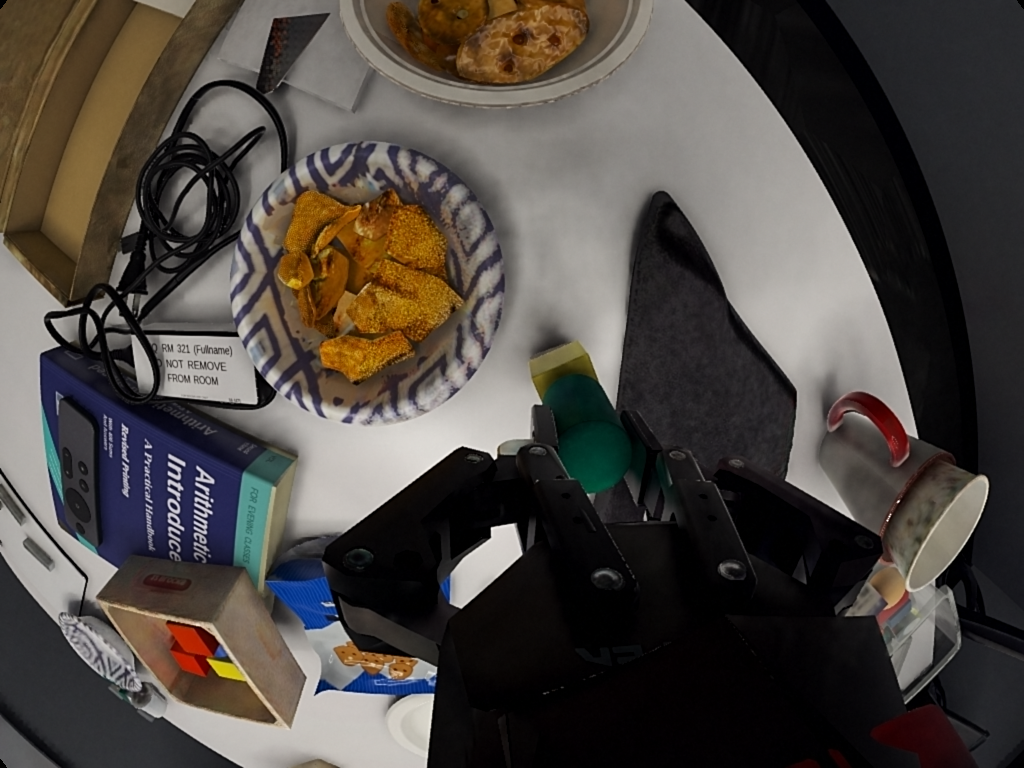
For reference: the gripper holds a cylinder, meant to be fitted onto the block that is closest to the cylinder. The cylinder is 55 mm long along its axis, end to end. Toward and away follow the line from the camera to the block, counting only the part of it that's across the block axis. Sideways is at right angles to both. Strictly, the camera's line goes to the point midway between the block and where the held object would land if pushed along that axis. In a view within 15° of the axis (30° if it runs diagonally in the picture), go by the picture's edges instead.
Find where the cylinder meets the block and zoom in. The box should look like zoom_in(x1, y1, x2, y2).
zoom_in(480, 340, 660, 520)
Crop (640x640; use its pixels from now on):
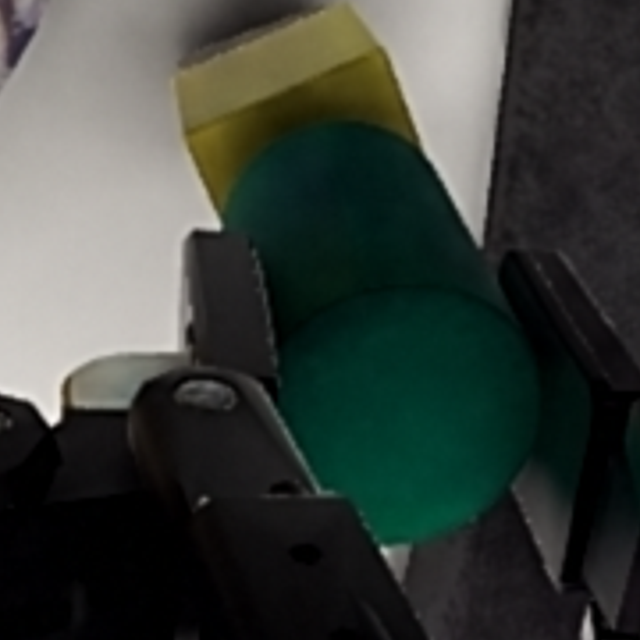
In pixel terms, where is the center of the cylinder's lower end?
[335, 227]
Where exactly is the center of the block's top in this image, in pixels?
[322, 185]
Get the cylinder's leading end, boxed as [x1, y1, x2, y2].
[220, 118, 449, 331]
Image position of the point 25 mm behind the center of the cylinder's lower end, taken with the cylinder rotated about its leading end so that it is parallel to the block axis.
[375, 302]
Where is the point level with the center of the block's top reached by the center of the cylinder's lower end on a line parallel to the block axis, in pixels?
[326, 209]
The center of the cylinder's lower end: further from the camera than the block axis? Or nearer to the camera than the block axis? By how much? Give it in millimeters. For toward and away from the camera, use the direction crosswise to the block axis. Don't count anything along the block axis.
3 mm further
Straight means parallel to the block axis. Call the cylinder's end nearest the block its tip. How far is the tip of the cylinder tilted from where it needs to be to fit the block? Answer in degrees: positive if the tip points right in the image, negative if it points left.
+4°
